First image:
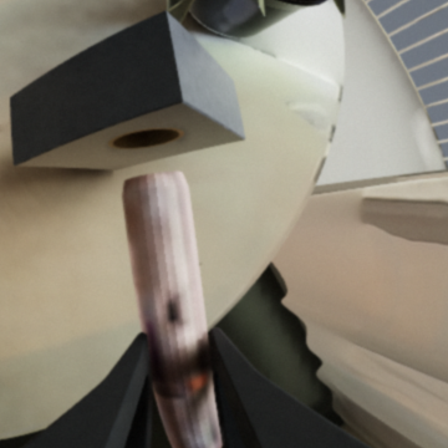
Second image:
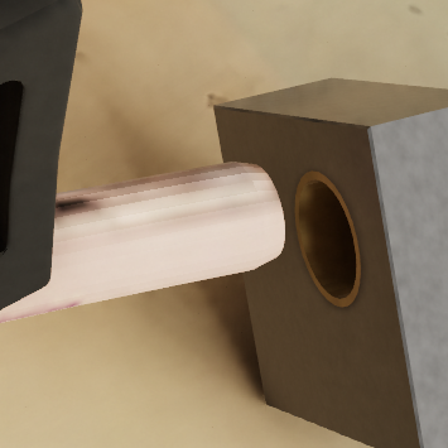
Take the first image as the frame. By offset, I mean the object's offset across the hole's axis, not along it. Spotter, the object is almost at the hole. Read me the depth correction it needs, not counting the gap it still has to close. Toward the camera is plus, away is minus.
-13.2 mm
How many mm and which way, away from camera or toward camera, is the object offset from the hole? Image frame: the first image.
13.2 mm toward the camera.
